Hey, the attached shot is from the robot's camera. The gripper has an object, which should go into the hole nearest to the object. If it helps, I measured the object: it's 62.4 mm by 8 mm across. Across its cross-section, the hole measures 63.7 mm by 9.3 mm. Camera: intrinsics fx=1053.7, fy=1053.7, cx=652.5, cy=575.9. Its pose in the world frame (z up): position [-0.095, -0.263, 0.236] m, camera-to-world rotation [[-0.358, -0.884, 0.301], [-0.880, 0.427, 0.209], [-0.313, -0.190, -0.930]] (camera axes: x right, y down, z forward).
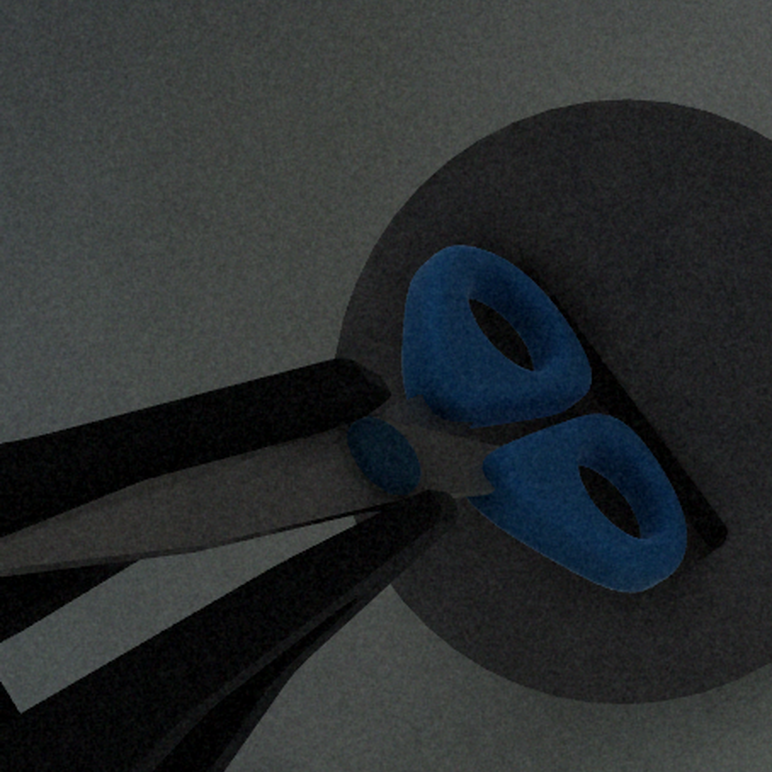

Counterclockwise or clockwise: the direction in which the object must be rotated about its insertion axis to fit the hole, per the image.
counterclockwise
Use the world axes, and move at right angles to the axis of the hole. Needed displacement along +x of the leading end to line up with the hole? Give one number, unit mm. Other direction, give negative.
0
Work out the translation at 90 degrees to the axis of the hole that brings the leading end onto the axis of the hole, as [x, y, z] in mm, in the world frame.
[-0.4, -0.1, -0.2]
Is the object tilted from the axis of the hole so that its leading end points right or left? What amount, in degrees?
Right, 8°
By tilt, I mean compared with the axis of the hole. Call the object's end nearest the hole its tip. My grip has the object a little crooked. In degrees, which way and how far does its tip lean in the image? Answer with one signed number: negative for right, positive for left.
-8°
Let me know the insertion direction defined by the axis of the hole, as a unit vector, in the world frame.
[0.32, 0.00, -0.95]
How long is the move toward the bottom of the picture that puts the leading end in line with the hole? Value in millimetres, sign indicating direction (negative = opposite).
0
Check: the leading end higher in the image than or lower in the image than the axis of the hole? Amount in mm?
0 mm
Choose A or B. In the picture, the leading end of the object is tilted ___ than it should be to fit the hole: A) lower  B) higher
B
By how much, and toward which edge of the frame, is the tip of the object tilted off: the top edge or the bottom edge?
8° toward the top edge
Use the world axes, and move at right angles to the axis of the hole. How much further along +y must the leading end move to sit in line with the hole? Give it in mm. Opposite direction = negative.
0
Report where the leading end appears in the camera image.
x=602, y=407
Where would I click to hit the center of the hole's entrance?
x=608, y=410
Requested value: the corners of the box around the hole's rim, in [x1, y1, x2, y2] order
[491, 265, 727, 557]
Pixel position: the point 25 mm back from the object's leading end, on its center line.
x=545, y=421
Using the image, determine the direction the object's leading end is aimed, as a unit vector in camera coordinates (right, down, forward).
[0.32, -0.23, 0.92]
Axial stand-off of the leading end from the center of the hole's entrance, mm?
Unclear when looking along the axis: roughly 0 to 15 mm. A look from the side would help.
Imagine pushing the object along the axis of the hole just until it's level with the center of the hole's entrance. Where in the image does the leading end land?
x=606, y=408
